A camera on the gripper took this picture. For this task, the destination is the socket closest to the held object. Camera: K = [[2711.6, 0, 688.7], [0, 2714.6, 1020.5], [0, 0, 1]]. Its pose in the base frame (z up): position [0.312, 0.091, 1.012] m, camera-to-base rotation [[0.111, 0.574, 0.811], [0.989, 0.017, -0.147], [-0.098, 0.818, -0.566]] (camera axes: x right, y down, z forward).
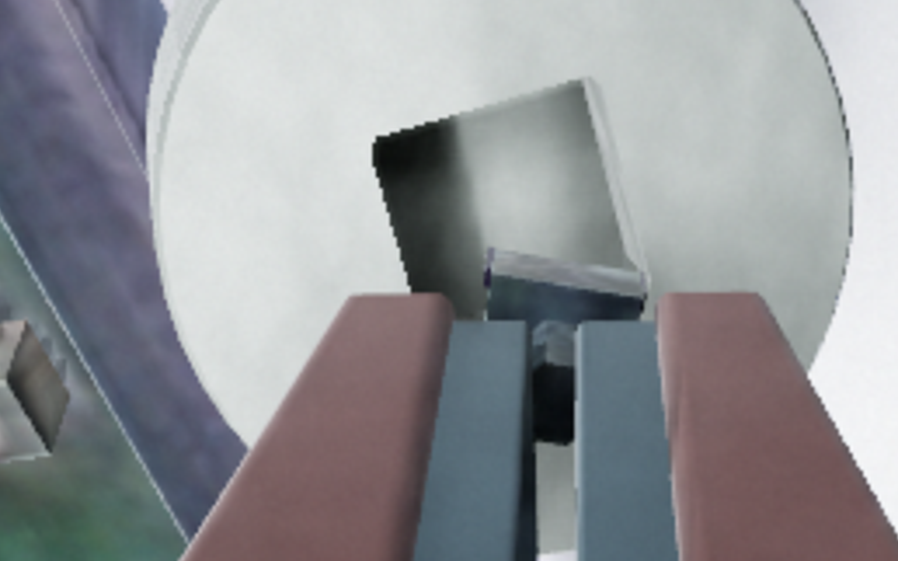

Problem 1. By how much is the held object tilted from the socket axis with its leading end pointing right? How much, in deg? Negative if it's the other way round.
+9
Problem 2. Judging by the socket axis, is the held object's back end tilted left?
Yes
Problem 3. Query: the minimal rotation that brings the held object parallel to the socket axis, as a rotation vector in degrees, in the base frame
[-9, -3, -3]
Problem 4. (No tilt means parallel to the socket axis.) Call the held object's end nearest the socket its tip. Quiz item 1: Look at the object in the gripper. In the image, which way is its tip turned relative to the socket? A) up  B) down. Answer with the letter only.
A
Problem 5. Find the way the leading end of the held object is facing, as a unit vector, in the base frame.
[0.39, -0.17, -0.90]
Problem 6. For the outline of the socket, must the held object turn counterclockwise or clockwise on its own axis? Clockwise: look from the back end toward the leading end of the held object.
Counterclockwise
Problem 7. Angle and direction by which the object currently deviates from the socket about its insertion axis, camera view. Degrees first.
23° clockwise
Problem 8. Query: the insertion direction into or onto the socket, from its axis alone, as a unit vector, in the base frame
[0.43, -0.32, -0.84]
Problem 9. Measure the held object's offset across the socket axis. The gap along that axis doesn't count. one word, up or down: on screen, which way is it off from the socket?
down
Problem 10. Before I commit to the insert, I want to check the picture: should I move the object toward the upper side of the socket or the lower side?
Move it toward the upper side in the picture.
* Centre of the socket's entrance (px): (513, 220)
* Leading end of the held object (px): (557, 322)
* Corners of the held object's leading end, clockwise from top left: (488, 246), (645, 271), (624, 395), (471, 371)
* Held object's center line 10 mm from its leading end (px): (556, 399)
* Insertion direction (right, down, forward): [-0.19, -0.45, 0.87]
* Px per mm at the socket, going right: 23.2
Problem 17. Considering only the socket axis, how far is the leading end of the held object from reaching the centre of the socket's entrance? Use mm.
Unclear when looking along the axis: roughly 0 to 13 mm. A side view would help.
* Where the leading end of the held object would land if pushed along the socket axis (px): (536, 290)
